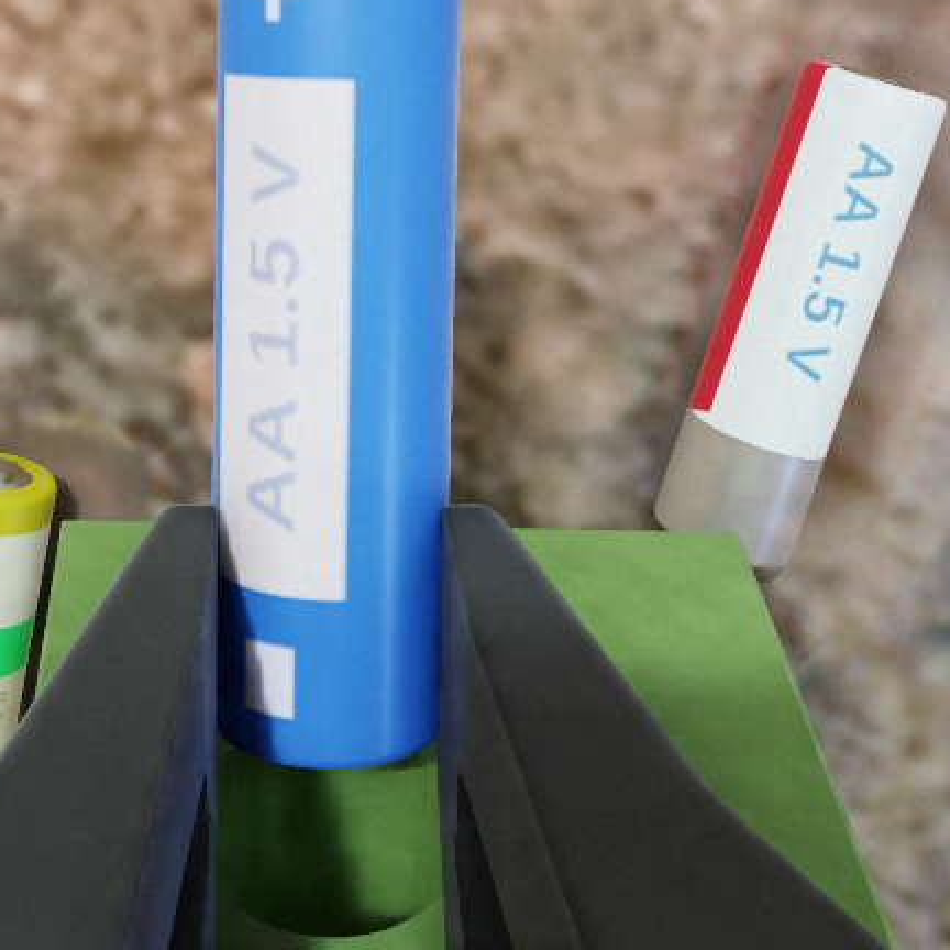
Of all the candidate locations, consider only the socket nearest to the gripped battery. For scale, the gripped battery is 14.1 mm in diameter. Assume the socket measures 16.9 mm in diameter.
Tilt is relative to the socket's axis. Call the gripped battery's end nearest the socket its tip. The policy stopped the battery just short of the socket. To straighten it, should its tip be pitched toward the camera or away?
Its tip should be pitched away from the camera.
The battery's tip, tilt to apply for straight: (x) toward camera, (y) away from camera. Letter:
y
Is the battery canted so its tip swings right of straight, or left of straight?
Right
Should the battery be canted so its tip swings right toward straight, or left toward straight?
Left
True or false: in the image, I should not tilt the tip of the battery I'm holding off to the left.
False
